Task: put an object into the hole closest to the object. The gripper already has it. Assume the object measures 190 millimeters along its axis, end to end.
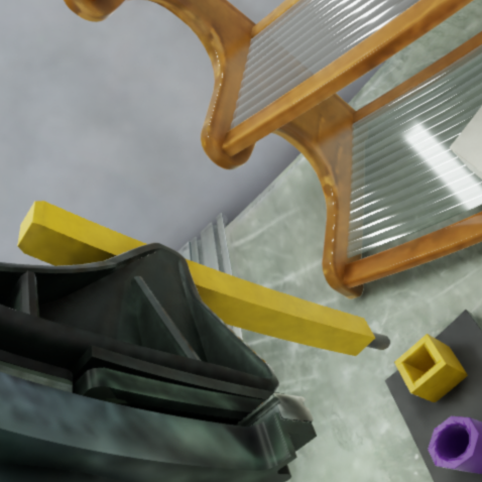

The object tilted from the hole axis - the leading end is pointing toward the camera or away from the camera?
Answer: Away
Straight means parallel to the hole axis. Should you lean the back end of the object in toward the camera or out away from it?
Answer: away
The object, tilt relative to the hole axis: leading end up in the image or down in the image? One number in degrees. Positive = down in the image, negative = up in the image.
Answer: -8
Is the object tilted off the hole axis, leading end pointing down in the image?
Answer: No
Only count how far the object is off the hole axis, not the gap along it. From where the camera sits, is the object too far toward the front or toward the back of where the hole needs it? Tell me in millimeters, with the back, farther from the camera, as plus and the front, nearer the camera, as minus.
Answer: -3.9 mm
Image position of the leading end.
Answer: (386,343)
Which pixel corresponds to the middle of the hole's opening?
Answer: (419,363)
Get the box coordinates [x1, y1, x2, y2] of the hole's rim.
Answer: [402, 343, 436, 382]
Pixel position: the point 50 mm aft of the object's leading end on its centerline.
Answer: (322,327)
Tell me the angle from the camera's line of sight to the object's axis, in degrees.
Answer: 38 degrees
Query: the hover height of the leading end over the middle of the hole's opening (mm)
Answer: 42.3 mm
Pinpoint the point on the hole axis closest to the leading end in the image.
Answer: (380,343)
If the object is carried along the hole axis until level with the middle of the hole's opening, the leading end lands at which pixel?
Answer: (424,363)
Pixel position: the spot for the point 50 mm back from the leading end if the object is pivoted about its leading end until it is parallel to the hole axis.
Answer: (327,311)
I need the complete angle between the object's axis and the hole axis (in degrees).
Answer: 9 degrees
